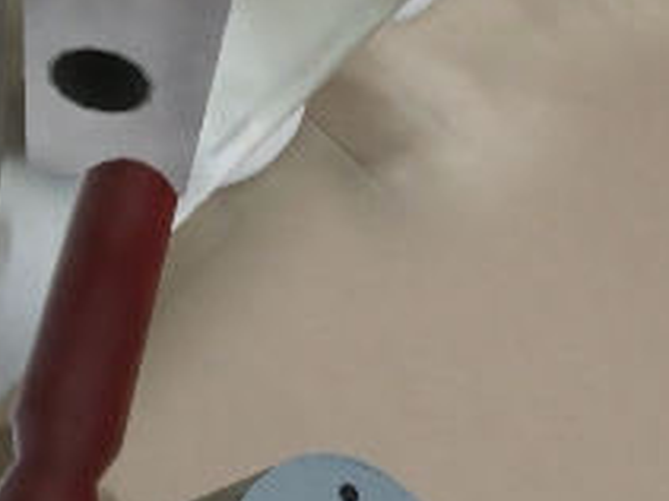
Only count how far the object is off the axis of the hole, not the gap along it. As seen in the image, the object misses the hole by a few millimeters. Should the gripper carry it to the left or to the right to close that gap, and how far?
To the left, 11.7 mm
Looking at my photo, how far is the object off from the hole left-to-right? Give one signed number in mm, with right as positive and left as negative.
+11.7 mm
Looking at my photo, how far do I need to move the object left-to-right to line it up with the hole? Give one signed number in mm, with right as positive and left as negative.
-11.7 mm
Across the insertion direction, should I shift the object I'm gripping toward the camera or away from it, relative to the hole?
I should shift it toward the camera.
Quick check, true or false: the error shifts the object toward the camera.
False
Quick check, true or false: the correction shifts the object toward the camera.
True
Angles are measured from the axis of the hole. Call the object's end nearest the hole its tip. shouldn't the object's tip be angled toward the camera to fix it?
no
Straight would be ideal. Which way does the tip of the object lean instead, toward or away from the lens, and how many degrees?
Toward the lens, 2°
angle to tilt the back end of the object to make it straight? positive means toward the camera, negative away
+2°
